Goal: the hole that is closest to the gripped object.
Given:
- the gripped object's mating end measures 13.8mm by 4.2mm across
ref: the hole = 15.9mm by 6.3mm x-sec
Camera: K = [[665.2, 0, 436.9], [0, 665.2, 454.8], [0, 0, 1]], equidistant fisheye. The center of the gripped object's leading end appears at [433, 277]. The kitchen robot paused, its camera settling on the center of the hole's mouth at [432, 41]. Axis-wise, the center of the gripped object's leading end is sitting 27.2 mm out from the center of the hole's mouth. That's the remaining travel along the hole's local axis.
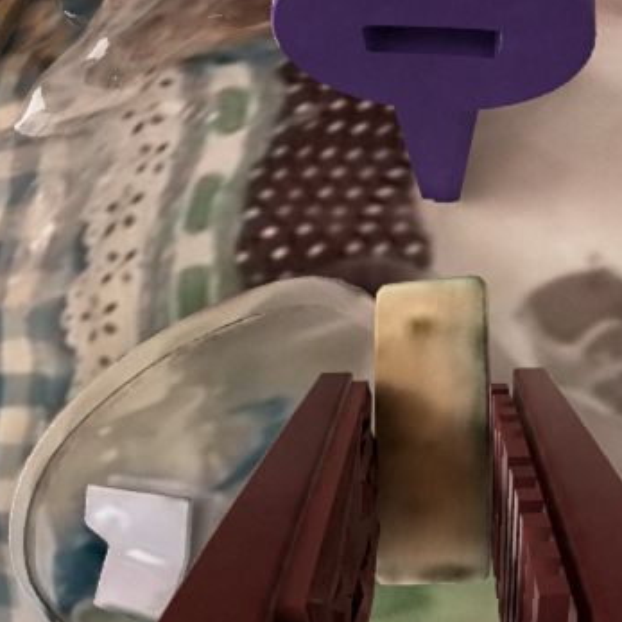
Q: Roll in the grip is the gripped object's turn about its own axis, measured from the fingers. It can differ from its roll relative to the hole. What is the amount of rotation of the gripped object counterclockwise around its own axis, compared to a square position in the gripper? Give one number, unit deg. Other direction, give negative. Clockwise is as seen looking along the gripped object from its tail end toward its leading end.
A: 9
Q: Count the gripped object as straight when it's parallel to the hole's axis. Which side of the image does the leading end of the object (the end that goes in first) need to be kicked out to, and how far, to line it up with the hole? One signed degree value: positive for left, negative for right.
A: -5°
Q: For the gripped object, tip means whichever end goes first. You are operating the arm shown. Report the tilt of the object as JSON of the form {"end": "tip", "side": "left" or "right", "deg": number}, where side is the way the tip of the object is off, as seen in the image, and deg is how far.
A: {"end": "tip", "side": "left", "deg": 5}
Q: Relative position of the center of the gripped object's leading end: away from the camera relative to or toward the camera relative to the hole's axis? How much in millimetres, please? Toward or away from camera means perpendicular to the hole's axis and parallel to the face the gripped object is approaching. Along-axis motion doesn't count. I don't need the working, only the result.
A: away, 9 mm
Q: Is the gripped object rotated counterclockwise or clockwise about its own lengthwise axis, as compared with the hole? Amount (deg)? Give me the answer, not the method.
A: counterclockwise, 8 deg
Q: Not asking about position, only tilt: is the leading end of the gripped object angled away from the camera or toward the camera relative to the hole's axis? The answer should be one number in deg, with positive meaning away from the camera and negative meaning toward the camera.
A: -8
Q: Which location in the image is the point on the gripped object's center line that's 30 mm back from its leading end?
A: [437, 523]
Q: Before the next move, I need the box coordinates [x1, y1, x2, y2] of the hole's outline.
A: [360, 25, 502, 58]
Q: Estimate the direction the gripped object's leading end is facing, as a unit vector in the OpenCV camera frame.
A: [-0.02, -0.98, -0.18]
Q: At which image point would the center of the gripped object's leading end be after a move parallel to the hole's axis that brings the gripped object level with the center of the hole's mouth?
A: [447, 79]
